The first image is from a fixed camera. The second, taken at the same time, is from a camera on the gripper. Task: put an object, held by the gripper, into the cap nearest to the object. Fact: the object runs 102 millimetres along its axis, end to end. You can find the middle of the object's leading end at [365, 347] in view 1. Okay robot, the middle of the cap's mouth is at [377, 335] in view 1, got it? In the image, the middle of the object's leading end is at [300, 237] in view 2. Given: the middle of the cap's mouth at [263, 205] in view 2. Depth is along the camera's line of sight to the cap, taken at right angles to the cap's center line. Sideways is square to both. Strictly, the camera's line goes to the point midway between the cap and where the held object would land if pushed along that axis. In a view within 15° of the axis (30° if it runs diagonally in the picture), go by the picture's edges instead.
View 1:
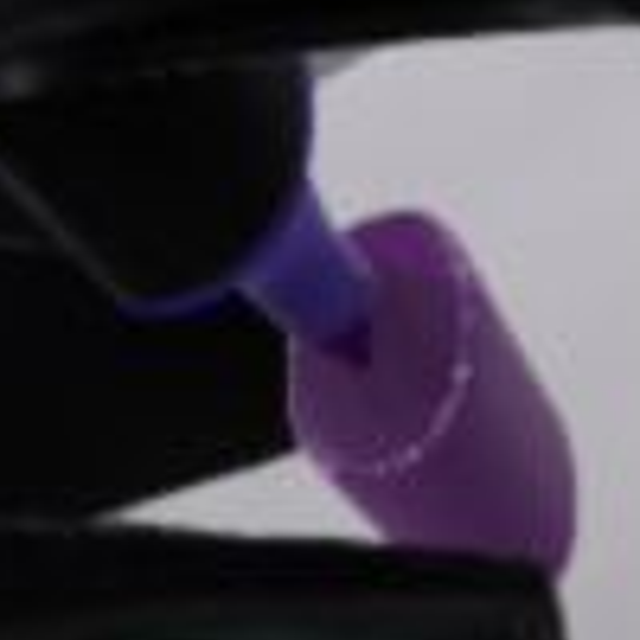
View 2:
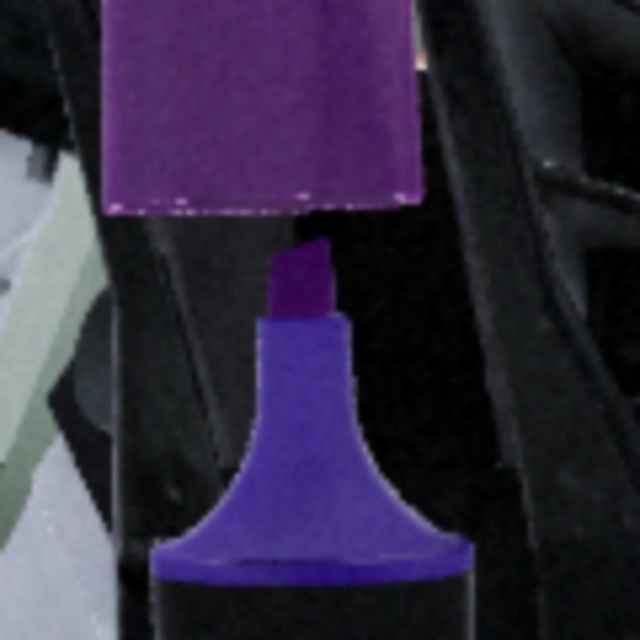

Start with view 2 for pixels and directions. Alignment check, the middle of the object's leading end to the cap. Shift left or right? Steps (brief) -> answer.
Leading end at [300, 237], cap at [263, 205]
Gap along the axis ≈ 2.9 mm
Pushed straight in, it lands at [299, 203]
Its miss has a component of 36.8 px right
Scale that way ≈ 11.92 px/mm
Offset = 36.8 / 11.92 = 3.1 mm
Answer: Left

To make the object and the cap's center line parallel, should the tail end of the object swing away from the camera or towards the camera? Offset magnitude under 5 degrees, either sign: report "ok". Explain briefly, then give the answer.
If it were straight, the object would be seen about 87° from end-on
It's seen about 89° from end-on
Its tail end leans 89 - 87 = 2° away from the camera, so its leading end points towards the camera
Answer: ok
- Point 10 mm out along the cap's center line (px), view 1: [327, 267]
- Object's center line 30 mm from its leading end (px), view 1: [176, 119]
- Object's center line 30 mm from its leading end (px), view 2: [313, 592]
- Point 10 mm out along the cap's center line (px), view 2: [266, 324]
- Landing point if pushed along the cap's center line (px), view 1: [379, 366]

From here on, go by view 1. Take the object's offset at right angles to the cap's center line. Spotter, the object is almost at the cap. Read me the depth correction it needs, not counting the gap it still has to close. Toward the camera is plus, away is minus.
-2.8 mm

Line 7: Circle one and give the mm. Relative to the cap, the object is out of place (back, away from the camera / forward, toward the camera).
Forward, toward the camera, 2.8 mm
